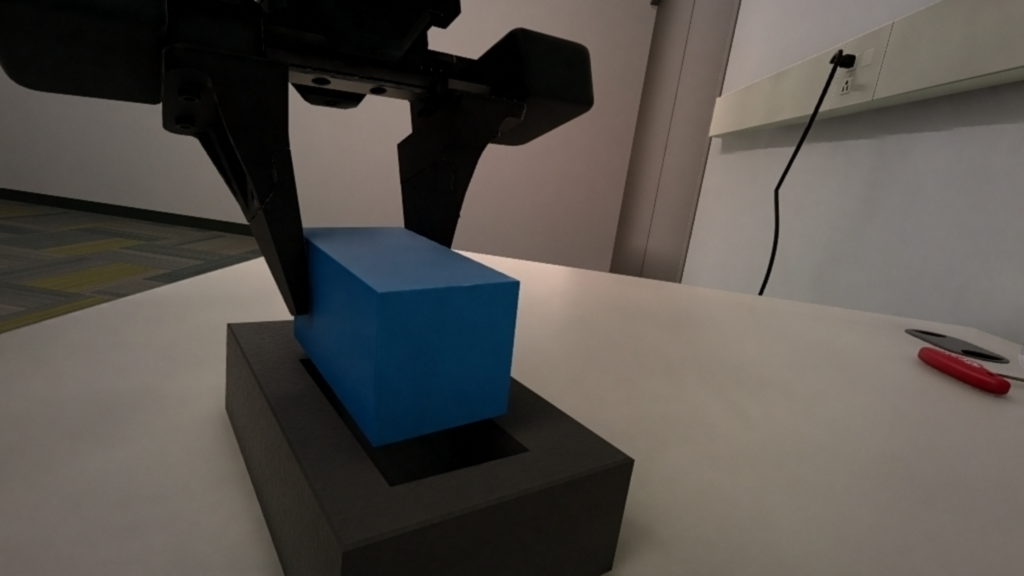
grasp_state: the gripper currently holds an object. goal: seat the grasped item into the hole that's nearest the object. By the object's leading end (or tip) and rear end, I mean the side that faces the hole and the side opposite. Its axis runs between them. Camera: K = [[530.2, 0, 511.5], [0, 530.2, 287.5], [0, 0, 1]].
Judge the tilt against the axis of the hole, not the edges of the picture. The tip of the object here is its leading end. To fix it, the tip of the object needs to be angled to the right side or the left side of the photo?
It needs to be angled to the left side.
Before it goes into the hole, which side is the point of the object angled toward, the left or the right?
It's angled toward the right.
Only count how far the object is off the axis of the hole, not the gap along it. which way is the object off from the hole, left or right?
left
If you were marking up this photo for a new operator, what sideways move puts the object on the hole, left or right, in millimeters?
Right, 4.9 mm
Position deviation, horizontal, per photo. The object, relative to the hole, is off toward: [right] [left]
Left
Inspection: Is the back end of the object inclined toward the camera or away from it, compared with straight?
The back end is inclined 2.2° toward the camera.
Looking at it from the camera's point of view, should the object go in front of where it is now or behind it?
front
